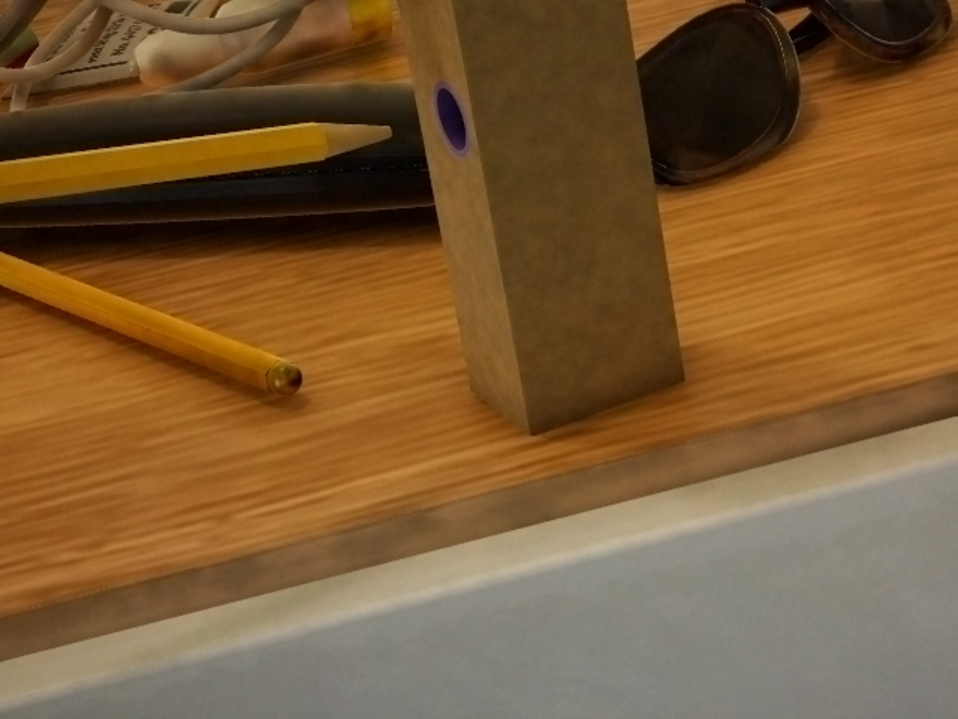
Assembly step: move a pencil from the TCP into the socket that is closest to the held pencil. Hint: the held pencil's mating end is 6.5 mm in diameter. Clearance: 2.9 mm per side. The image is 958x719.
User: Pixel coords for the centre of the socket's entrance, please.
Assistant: (451, 119)
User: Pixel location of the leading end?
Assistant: (389, 131)
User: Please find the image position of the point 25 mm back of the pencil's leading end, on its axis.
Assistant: (267, 147)
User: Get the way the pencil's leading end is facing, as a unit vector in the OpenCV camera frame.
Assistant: [0.88, -0.15, 0.45]
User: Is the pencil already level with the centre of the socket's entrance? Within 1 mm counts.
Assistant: no
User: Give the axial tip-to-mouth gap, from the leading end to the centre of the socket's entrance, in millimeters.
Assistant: 12.9
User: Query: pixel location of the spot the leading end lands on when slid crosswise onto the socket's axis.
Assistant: (389, 139)
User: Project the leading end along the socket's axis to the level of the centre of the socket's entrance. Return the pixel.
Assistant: (451, 112)
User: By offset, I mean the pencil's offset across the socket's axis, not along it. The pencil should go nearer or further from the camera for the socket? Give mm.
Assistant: Further, 1.4 mm.
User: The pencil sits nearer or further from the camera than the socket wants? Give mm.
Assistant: Nearer, 1.4 mm.
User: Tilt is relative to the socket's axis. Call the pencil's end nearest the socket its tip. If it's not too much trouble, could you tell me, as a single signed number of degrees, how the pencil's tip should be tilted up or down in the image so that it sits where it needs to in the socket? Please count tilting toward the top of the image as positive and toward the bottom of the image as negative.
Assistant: +9°
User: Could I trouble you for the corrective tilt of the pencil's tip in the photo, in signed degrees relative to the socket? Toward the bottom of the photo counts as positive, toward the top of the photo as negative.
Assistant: -9°
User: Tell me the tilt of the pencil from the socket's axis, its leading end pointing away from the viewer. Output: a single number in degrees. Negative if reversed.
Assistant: 7
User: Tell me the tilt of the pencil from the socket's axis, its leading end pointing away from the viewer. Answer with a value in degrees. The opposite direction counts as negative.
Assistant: 7
